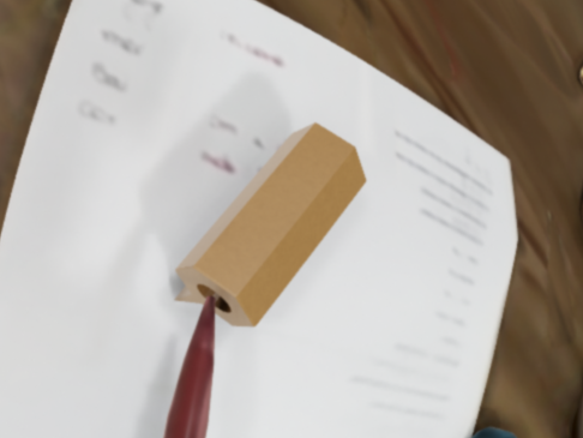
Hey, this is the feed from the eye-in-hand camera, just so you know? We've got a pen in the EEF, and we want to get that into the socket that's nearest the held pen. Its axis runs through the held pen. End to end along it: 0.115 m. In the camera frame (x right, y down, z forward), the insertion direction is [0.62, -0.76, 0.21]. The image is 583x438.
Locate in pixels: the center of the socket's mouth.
(213, 298)
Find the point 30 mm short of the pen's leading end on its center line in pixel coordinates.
(187, 421)
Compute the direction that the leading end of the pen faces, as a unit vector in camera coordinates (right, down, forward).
[0.19, -0.94, 0.27]
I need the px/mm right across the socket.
4.1
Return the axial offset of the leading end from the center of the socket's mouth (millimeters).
2 mm
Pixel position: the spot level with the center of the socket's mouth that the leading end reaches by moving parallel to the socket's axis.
(215, 290)
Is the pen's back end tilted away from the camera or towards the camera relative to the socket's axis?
Towards
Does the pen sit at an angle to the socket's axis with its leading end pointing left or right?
Left
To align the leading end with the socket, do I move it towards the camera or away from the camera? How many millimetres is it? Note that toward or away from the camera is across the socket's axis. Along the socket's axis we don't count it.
Away, 6 mm
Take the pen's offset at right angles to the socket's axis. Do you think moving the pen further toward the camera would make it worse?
Yes
